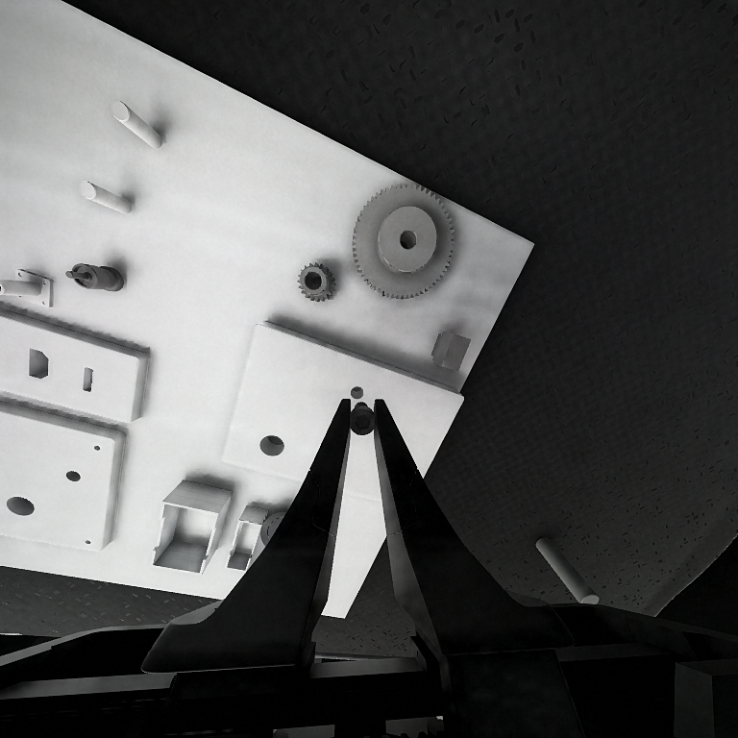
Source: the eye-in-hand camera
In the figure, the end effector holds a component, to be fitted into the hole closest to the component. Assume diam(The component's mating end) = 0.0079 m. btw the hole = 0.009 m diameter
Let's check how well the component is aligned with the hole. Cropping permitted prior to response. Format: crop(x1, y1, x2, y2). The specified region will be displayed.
crop(310, 360, 410, 460)
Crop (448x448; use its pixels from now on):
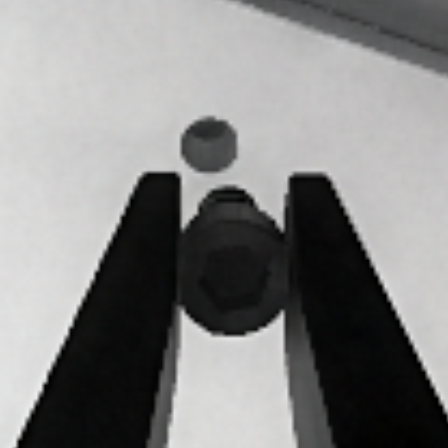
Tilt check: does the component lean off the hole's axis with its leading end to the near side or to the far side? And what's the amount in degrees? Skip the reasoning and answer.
13 deg to the far side
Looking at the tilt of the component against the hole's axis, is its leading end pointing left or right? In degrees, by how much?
0 deg
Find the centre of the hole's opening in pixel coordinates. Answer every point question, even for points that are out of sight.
(210, 145)
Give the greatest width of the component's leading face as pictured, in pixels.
62
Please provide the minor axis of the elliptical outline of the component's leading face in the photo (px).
60
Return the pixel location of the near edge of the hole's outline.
(208, 118)
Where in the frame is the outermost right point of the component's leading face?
(258, 212)
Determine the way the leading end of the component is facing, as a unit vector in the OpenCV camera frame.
[-0.06, -0.05, 1.00]
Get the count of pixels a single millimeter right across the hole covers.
6.5
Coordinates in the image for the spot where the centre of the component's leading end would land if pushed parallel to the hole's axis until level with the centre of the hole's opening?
(221, 143)
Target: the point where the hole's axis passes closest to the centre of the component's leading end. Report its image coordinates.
(214, 218)
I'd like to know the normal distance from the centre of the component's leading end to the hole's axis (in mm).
2
